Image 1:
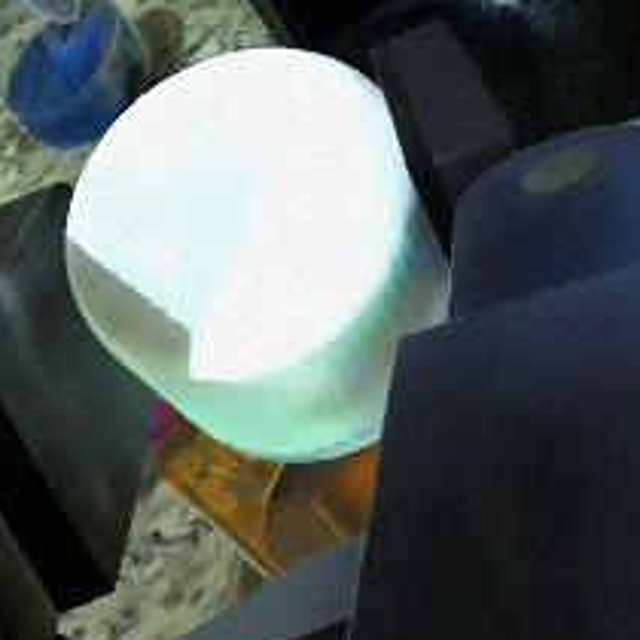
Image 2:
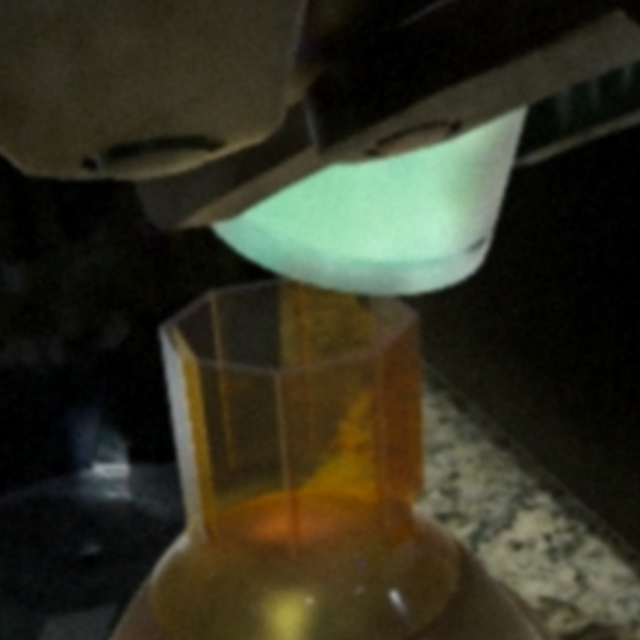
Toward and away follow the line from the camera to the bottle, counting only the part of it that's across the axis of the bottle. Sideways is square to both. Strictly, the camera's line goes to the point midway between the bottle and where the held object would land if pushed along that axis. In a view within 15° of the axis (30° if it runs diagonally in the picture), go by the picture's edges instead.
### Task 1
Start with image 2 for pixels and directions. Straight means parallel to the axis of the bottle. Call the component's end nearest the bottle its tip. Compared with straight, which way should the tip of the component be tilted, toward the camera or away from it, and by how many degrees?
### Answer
Toward the camera, 12°
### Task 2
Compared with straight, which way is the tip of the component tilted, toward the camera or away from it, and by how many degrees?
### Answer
Away from the camera, 12°
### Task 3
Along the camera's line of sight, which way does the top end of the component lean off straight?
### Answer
Toward the camera
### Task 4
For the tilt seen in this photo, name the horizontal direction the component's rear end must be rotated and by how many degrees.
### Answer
Left, 13°
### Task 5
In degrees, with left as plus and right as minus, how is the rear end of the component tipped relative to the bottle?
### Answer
-13°
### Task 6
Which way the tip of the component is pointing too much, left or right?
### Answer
It points too much to the left.
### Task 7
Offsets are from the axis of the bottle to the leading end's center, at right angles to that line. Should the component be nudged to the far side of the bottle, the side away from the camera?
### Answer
No
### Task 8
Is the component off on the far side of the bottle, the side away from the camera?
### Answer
Yes
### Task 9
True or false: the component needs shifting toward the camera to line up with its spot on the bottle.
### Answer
True
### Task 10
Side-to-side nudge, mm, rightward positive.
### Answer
-7 mm
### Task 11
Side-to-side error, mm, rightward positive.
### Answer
7 mm
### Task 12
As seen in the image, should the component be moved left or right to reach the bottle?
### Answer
Left
